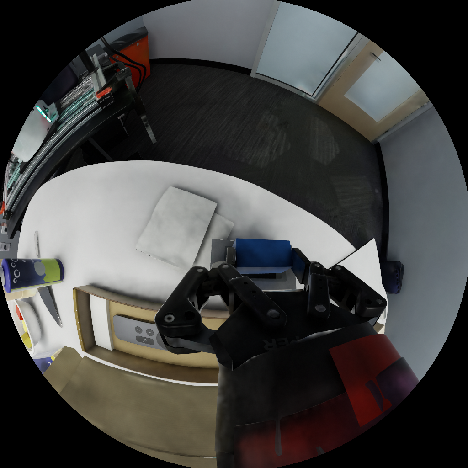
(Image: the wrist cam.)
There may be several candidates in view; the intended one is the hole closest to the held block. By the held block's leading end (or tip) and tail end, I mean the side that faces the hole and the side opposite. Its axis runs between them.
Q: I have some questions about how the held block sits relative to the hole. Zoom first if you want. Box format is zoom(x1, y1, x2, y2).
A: zoom(190, 220, 290, 320)
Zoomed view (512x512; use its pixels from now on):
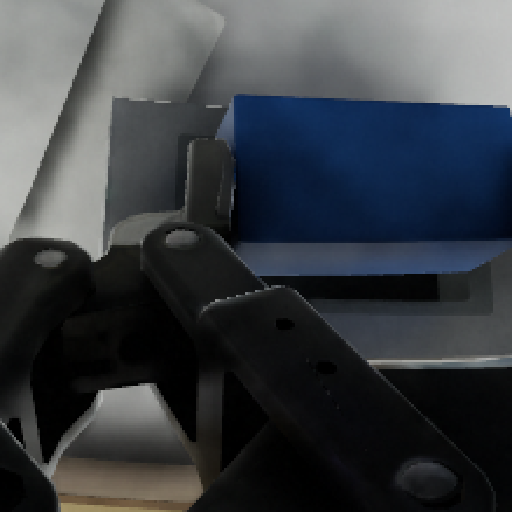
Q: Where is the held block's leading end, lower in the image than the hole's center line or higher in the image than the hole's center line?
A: Higher
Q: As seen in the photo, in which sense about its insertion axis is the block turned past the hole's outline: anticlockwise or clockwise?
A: anticlockwise
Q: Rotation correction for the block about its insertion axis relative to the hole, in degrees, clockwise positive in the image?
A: +3
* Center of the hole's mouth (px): x=340, y=227
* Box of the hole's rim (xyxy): [200, 149, 469, 301]
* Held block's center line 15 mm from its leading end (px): x=365, y=191
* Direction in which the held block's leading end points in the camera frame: [-0.18, 0.43, 0.88]
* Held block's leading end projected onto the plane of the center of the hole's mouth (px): x=333, y=220
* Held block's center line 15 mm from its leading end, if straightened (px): x=365, y=191
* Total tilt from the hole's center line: 0°
